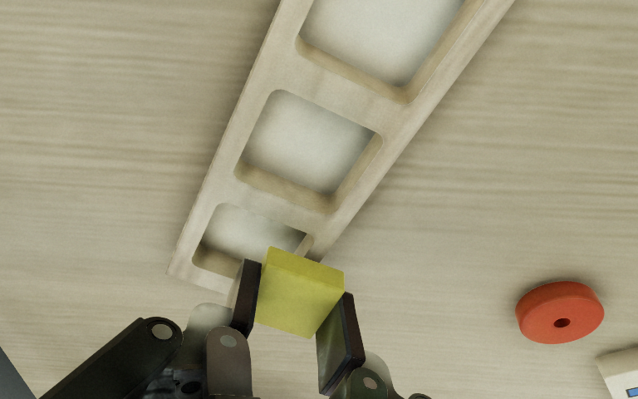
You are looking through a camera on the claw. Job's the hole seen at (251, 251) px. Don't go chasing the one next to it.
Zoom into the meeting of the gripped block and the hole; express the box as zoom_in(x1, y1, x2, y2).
zoom_in(150, 49, 500, 399)
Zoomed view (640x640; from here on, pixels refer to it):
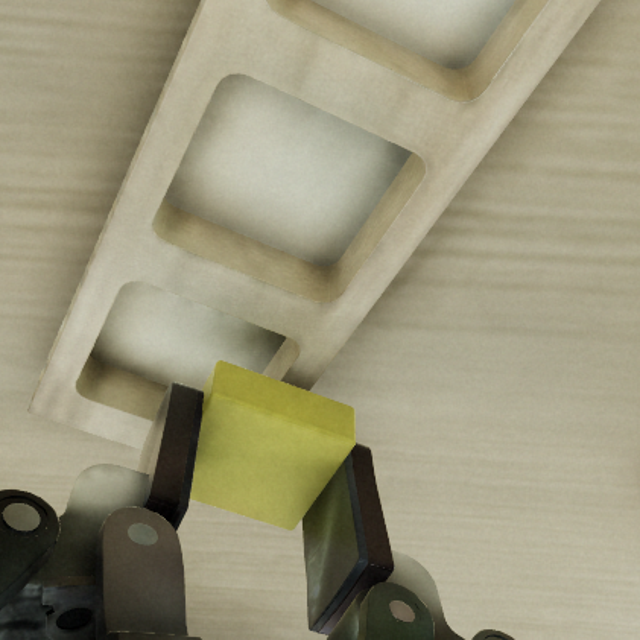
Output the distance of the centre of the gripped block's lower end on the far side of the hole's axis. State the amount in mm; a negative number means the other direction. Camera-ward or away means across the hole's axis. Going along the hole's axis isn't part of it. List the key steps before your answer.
Leading end at (259, 429), hole at (184, 369)
Gap along the axis ≈ 7.5 mm
Pushed straight in, it lands at (261, 403)
Its miss has a component of 23.1 px away from the camera
Scale that way ≈ 3.05 px/mm
Offset = 23.1 / 3.05 = 7.6 mm
=> 7.6
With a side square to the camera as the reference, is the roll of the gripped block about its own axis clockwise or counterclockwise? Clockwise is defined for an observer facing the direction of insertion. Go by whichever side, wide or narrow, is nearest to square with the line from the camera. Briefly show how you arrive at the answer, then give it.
Across its leading end, its midline runs from (191, 406) to (324, 452)
Square to the camera, that would run from (187, 422) to (331, 437)
So it's rolled about 18° clockwise
=> Clockwise
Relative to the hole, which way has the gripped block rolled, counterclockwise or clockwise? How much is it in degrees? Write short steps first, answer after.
Across its leading end, its midline runs from (191, 406) to (324, 452)
Matched to the hole, that would run from (192, 405) to (323, 453)
So it's rolled about 2° counterclockwise
=> Counterclockwise, 2°
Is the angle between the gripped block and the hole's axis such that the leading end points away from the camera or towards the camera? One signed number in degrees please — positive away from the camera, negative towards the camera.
4
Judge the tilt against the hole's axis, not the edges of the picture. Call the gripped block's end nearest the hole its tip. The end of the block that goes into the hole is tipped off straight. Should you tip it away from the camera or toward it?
toward
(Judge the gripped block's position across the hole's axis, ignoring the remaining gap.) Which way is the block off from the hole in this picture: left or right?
right
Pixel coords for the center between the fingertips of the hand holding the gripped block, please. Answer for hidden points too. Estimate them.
(256, 439)
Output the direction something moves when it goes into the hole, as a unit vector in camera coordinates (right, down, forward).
[0.03, -0.64, 0.77]
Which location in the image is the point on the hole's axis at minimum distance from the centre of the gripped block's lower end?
(179, 396)
